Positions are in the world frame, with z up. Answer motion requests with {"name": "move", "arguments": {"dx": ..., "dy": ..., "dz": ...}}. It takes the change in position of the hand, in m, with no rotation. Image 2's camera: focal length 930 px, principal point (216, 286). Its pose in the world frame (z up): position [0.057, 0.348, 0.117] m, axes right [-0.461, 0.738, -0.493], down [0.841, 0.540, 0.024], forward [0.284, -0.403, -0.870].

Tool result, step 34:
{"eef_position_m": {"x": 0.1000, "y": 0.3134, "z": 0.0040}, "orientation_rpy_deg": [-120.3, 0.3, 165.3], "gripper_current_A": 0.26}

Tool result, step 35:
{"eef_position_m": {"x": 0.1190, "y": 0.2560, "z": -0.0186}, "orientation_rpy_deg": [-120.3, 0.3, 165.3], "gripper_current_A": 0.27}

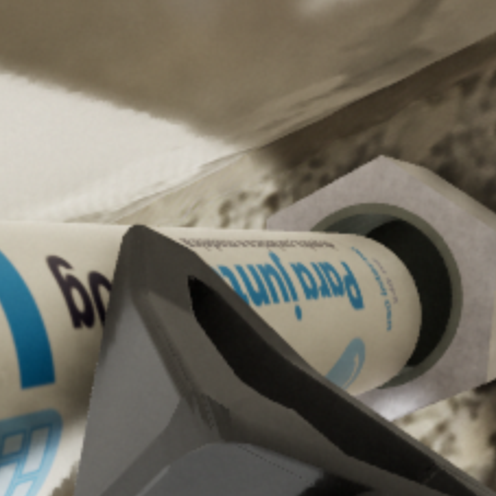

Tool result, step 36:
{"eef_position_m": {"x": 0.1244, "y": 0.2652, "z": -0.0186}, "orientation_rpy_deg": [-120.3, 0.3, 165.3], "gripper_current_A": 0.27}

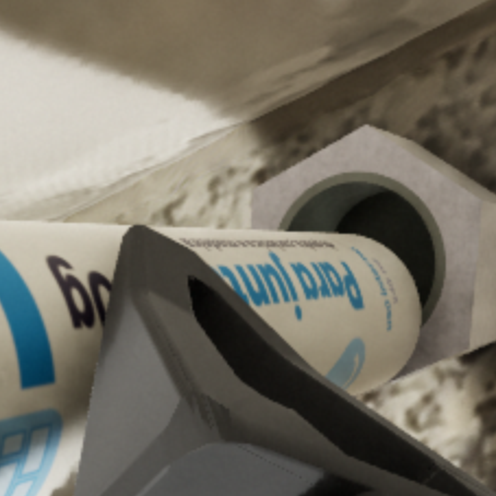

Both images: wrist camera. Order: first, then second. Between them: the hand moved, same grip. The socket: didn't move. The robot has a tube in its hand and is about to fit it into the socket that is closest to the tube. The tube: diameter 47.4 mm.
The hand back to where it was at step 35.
{"name": "move", "arguments": {"dx": -0.0054, "dy": -0.0092, "dz": 0.0000}}
